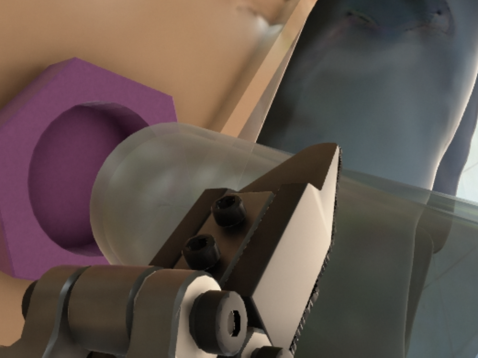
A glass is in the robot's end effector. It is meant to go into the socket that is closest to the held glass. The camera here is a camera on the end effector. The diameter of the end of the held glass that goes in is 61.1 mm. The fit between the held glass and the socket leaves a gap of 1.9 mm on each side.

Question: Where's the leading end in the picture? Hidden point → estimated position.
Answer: (167, 201)
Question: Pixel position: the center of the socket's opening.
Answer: (102, 177)
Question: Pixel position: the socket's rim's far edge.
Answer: (165, 184)
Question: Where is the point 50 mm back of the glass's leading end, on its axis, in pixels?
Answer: (236, 250)
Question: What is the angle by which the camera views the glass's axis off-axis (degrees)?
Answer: 29.2°
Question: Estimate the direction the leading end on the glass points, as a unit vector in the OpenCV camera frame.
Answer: [-0.40, -0.10, 0.91]
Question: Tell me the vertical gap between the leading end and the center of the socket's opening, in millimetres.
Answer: 37 mm
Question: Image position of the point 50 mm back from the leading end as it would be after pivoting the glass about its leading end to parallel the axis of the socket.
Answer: (263, 213)
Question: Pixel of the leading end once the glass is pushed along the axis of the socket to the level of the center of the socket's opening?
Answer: (117, 194)
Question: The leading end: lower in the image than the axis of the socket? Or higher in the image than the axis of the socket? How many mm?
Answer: lower, 7 mm
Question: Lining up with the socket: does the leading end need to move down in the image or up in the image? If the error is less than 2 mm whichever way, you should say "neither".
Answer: up
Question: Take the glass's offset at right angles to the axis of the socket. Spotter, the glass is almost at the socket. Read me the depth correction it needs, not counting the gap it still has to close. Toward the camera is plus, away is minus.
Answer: +9 mm
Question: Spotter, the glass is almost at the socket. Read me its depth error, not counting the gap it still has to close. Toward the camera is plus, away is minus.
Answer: -9 mm
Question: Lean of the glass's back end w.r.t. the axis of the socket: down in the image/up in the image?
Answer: down
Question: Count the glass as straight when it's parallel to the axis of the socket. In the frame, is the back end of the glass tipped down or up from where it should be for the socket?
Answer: down
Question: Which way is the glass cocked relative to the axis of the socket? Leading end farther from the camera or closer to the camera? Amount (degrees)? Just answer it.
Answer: farther, 9.2°
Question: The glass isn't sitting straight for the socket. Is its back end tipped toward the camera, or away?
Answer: Toward
